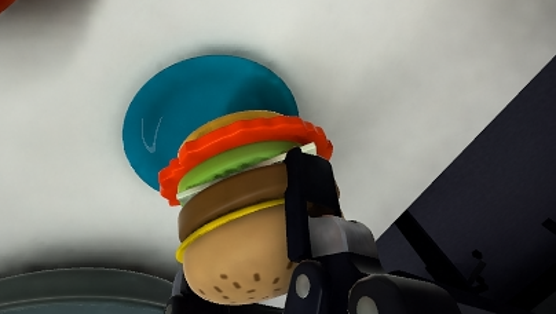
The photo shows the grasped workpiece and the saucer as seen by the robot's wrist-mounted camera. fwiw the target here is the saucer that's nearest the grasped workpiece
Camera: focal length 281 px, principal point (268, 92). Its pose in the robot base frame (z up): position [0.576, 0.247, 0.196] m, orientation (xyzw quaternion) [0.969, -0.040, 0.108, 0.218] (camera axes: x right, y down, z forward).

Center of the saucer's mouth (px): (217, 136)
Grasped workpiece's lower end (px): (239, 144)
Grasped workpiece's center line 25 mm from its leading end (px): (250, 191)
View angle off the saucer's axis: 34 deg
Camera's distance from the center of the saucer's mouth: 16.6 cm
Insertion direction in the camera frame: [-0.23, -0.41, 0.88]
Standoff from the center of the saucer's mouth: 19 mm
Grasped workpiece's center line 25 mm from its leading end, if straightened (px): (247, 177)
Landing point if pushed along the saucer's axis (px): (235, 125)
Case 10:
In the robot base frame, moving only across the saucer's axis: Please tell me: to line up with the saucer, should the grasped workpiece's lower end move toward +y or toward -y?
-y
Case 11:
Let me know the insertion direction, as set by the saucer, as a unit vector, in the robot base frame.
[0.00, 0.00, -1.00]
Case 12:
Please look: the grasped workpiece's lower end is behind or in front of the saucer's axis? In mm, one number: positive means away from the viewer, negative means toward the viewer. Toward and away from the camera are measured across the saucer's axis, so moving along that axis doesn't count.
-5
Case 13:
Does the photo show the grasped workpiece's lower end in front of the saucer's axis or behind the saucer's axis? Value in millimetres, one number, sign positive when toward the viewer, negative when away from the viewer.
+5
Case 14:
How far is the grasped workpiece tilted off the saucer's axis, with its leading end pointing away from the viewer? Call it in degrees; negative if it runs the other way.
-24
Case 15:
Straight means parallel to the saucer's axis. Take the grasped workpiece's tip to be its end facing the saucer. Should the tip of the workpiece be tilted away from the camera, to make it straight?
Yes
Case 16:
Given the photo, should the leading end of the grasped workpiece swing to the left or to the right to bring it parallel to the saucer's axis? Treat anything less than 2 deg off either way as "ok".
ok
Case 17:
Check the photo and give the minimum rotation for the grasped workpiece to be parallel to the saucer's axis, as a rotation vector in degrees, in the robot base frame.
[-24, -2, 0]
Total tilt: 24 deg
